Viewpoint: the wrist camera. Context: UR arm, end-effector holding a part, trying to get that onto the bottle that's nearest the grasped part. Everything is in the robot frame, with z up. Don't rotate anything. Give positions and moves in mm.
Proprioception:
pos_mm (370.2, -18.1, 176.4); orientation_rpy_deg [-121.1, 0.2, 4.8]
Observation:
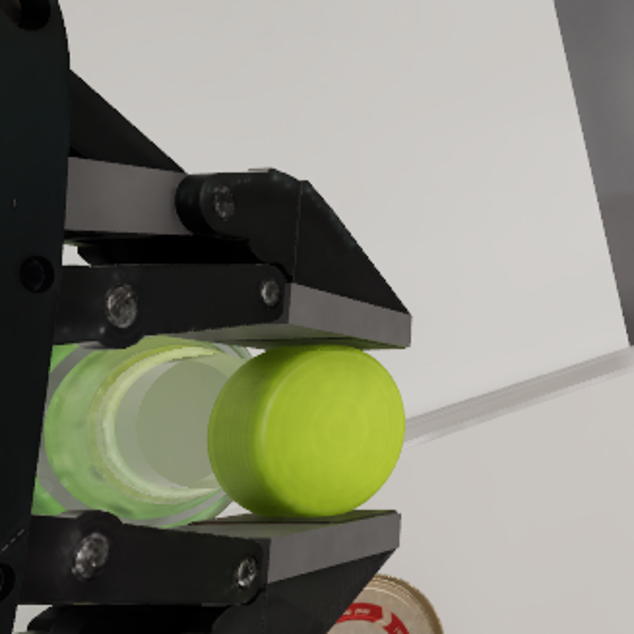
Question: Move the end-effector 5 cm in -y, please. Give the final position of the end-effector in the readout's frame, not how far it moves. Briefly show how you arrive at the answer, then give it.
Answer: Now at (370.2, -18.1, 176.4)
Move by (0.0, -50.0, 0.0)
x: 370.2 + 0.0 = 370.2
y: -18.1 - 50.0 = -68.1
z: 176.4 + 0.0 = 176.4
Final answer: (370.2, -68.1, 176.4)
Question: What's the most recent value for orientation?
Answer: [-121.1, 0.2, 4.8]
